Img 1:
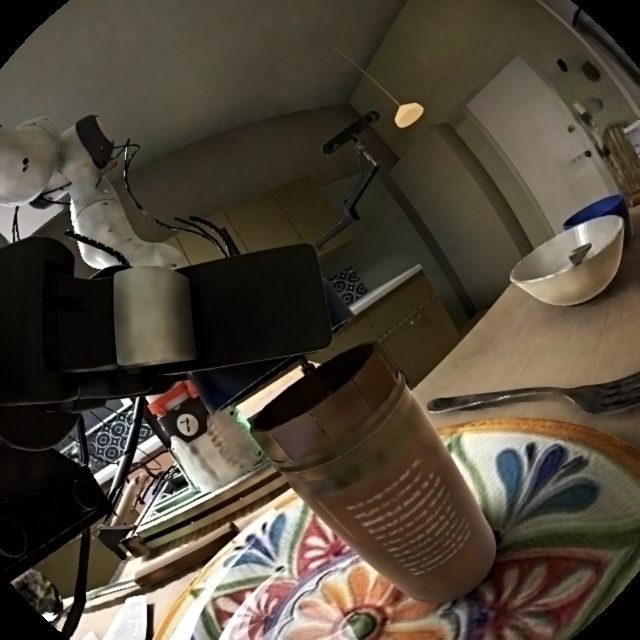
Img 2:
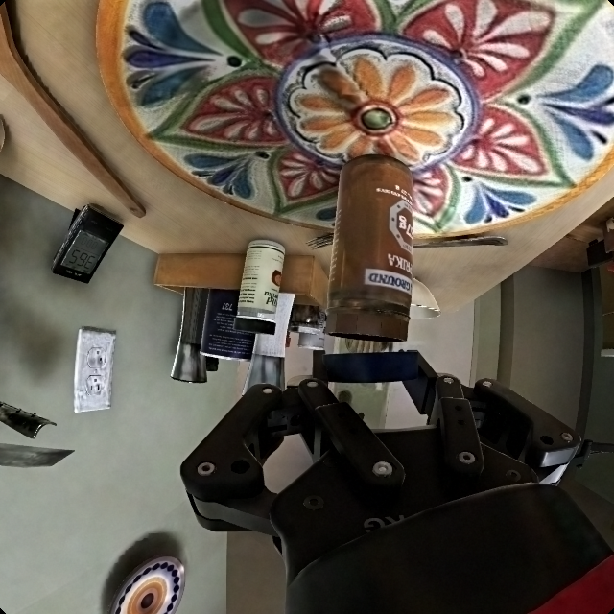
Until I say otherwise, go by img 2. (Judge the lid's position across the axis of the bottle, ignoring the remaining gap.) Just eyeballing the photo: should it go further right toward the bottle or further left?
It should go further left.
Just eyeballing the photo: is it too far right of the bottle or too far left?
It's too far right.
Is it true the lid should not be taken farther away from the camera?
No
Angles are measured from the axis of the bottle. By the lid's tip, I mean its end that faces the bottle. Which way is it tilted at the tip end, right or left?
left
